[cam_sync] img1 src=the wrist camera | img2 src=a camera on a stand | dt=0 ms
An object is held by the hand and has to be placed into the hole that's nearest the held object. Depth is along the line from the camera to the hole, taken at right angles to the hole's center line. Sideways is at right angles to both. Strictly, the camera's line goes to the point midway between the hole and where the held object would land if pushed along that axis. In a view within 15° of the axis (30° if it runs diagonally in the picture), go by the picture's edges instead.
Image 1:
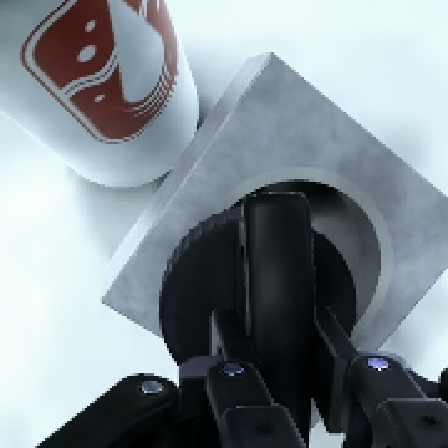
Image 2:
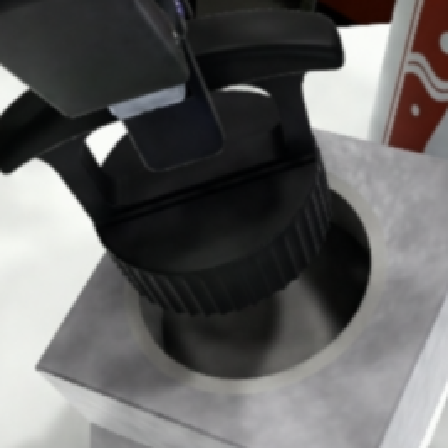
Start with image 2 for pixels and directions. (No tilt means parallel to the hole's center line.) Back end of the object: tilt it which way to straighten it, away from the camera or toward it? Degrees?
Toward the camera, 4°
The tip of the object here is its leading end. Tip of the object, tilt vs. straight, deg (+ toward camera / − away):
4°
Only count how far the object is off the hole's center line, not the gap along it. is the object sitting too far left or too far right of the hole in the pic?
too far left
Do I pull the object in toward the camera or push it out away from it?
Pull it in toward the camera, 17.5 mm.
